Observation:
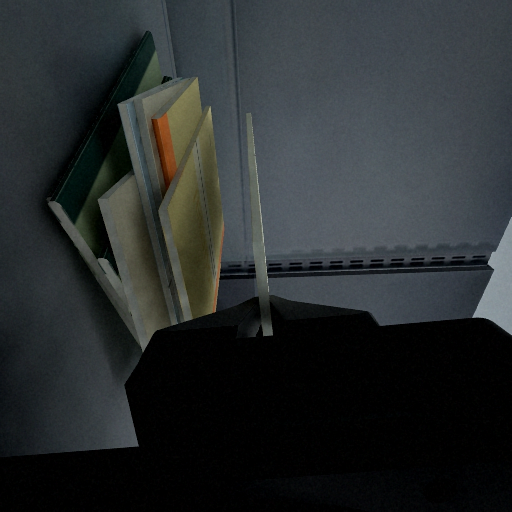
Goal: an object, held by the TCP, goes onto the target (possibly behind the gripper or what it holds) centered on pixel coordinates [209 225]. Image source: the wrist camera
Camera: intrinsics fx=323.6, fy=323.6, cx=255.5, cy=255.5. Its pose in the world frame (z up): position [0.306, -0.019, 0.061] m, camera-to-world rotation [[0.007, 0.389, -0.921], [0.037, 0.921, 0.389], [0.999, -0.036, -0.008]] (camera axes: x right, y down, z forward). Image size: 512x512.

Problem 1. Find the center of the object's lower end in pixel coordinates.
[257, 241]

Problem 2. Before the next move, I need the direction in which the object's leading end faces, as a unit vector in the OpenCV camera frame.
[-1.00, 0.09, 0.03]

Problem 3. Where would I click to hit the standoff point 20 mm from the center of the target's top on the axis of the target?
[242, 224]

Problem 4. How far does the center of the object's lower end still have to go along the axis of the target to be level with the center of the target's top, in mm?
28.6 mm

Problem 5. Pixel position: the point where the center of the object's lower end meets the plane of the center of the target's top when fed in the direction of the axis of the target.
[207, 243]

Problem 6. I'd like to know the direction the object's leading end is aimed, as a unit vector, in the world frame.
[0.01, 0.06, -1.00]

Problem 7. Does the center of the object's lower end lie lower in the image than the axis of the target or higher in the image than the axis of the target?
lower

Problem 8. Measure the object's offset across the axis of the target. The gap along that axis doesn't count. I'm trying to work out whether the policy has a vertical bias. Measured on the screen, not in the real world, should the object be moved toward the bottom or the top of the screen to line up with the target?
Top

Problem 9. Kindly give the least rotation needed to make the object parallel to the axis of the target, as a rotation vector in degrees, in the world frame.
[-3, 0, 0]

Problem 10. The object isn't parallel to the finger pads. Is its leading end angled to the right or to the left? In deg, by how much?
Unclear from this view: probably between 110° left and 78° left. A closer look or another angle would help.

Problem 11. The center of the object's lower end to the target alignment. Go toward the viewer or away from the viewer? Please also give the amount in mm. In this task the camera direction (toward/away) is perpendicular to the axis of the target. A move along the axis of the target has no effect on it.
Unclear from this view: probably between 1.0 mm away and 18.0 mm away. I'd look again from closer, or from another side.

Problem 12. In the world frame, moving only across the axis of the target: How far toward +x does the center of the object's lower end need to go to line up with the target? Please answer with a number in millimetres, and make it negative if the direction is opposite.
-14.6

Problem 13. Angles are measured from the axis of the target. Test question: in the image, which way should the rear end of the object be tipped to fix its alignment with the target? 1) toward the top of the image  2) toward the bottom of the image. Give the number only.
2

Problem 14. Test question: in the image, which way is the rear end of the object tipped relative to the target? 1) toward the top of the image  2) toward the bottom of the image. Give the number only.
1

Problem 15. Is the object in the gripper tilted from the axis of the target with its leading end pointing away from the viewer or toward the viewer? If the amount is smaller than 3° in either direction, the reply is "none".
none

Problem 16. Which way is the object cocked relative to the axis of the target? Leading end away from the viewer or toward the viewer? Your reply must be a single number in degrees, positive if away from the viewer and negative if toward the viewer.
1

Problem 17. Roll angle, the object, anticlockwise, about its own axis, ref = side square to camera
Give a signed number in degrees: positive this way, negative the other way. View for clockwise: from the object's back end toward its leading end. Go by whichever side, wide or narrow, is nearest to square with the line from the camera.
35

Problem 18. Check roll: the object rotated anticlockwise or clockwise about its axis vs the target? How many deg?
0°

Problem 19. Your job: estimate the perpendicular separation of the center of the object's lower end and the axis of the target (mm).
15.9
